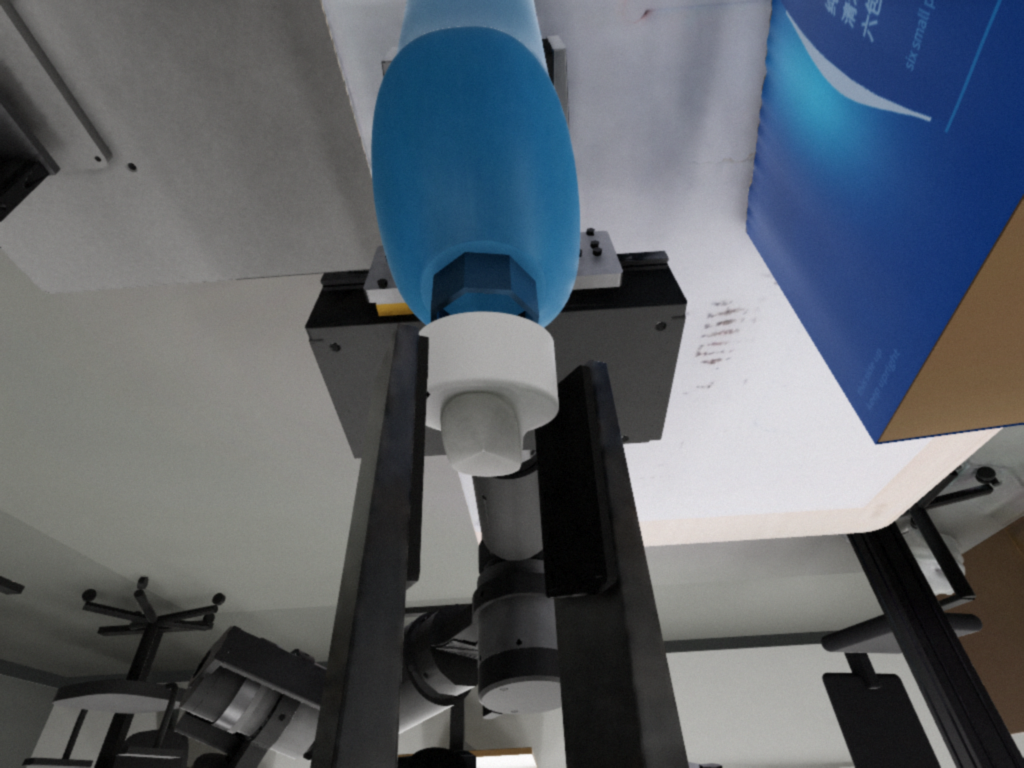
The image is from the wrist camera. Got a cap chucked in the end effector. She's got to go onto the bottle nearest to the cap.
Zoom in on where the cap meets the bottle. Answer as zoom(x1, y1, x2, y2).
zoom(380, 180, 670, 470)
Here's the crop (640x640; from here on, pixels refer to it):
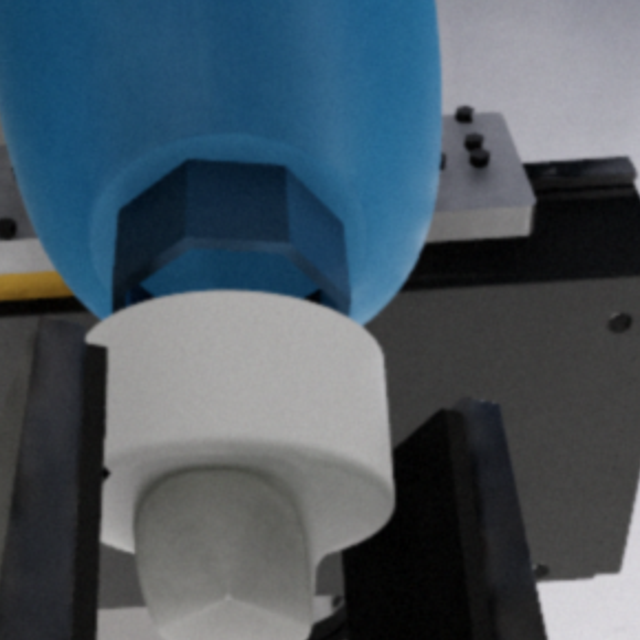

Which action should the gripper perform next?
Swing the cap's rear end 16.1° to the near side, pivoting on its leading end. Then slide it straight on.

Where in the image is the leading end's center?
(231, 370)

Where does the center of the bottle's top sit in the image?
(229, 329)

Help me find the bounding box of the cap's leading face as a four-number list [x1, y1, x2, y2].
[77, 290, 382, 433]

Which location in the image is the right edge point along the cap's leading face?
(383, 371)

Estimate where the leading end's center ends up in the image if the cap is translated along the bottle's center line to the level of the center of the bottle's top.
(230, 330)

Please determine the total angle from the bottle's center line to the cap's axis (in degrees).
16.1
